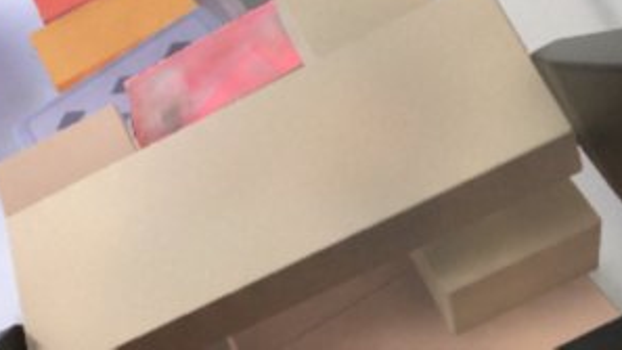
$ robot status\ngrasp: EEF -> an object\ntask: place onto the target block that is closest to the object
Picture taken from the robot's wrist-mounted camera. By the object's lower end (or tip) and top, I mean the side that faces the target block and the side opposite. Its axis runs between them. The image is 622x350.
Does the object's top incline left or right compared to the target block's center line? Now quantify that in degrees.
12° left
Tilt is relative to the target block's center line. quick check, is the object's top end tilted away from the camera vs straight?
no
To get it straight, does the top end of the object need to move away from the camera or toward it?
Away
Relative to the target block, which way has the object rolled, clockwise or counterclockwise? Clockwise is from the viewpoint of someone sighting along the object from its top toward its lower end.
Clockwise
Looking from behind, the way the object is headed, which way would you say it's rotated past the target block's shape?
Clockwise.
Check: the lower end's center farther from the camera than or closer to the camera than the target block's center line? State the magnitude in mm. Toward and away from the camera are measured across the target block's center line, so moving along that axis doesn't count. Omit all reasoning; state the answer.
8.3 mm closer
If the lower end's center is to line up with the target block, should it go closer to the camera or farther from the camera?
Farther
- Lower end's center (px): (298, 211)
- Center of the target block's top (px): (303, 253)
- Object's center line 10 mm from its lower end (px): (273, 189)
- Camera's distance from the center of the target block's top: 15.9 cm
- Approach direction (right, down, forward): [0.23, 0.65, 0.73]
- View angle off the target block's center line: 31°
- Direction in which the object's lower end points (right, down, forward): [0.36, 0.44, 0.82]
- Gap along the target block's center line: 24.6 mm
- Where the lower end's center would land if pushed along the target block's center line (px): (330, 290)
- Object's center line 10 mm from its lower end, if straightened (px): (283, 173)
